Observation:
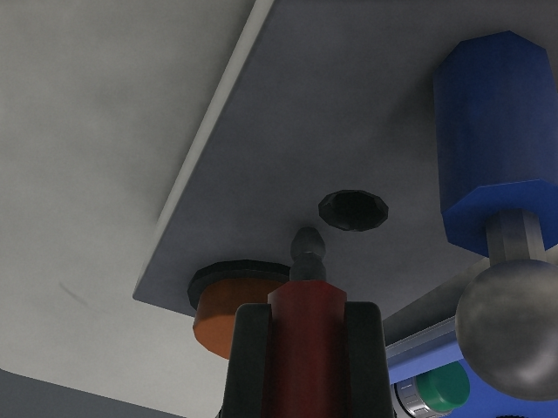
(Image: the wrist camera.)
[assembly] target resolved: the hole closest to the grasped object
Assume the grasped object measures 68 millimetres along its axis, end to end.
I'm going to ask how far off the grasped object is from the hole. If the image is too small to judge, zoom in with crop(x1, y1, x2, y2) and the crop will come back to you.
crop(210, 170, 410, 370)
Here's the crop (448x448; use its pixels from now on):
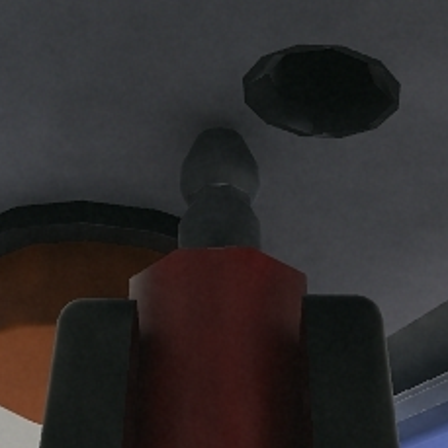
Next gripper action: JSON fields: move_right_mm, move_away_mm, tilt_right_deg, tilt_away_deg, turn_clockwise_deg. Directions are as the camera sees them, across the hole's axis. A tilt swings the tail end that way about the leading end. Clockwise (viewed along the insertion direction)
{"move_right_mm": 9.6, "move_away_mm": -8.2, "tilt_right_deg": -6, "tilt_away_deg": 4, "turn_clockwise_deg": 0}
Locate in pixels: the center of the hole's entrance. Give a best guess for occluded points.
[320, 93]
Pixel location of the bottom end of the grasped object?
[219, 140]
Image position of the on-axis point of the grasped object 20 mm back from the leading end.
[219, 311]
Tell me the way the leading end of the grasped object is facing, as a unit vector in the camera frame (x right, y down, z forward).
[0.04, -0.76, 0.65]
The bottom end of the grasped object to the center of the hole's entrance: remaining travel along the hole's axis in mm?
1.1 mm
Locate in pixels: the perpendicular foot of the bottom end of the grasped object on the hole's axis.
[320, 102]
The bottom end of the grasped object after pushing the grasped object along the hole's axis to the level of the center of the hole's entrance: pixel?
[220, 131]
